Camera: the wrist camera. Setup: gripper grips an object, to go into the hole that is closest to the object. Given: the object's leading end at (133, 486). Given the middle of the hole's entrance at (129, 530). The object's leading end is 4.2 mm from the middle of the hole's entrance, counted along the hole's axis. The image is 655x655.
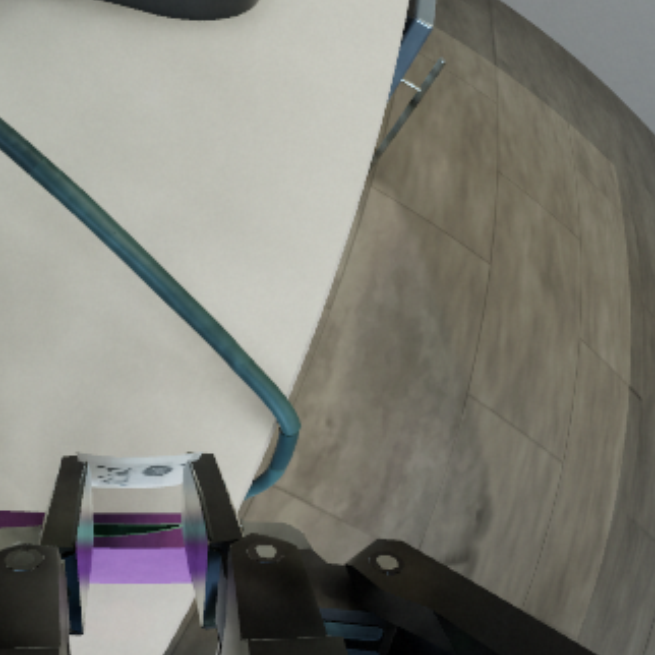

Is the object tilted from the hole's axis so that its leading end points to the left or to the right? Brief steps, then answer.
Leading end at (133, 486)
30 mm back along its center line: (138, 463)
If it were straight, that would be at (135, 414)
The difference has a component of 3.8 px to the right
At about 4.37 px/mm, that's 3.8 / 4.37 = 0.9 mm
Its back end leans asin(0.9 / 30) = 2° that way, so its leading end points to the left
Answer: Left

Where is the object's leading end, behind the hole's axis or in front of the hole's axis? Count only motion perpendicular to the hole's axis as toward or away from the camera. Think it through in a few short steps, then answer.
Leading end at (133, 486), hole at (129, 530)
Gap along the axis ≈ 4.2 mm
Pushed straight in, it lands at (133, 494)
Its miss has a component of 36.0 px away from the viewer
Scale that way ≈ 3.02 px/mm
Offset = 36.0 / 3.02 = 11.9 mm
Answer: Behind

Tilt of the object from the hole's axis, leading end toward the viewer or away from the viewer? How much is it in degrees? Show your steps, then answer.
If it were straight, the object would be seen about 34° from end-on
It's seen about 10° from end-on
Its back end leans 34 - 10 = 24° toward the viewer, so its leading end points away from the viewer
Answer: 24° away

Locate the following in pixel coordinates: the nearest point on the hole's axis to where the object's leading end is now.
(129, 523)

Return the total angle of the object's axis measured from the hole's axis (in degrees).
24
